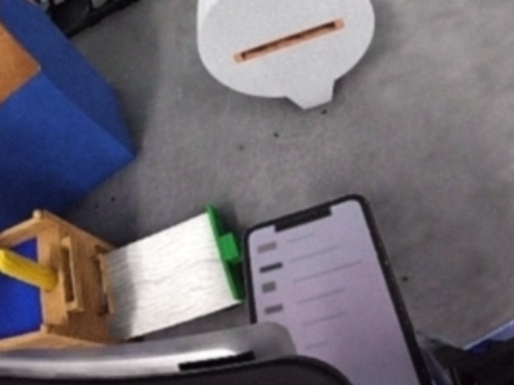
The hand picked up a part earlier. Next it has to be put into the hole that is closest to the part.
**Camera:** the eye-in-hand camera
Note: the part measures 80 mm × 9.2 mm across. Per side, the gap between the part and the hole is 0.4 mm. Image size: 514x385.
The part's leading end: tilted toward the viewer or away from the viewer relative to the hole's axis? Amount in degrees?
Away, 14.2 deg

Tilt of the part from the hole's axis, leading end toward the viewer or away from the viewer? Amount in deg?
Away, 14.2 deg

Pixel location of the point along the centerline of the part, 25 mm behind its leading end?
(309, 246)

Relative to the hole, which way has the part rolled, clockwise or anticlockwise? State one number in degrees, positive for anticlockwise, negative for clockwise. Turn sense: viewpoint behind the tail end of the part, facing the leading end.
0.1

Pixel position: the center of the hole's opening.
(288, 41)

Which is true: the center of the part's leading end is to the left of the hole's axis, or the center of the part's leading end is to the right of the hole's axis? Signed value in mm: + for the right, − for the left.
-15

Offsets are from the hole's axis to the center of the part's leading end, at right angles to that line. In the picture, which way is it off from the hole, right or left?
left

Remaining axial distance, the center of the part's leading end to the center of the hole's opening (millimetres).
145 mm

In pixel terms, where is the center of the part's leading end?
(302, 212)

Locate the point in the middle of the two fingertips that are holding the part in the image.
(336, 365)

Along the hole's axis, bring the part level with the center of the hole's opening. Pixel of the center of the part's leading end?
(269, 43)
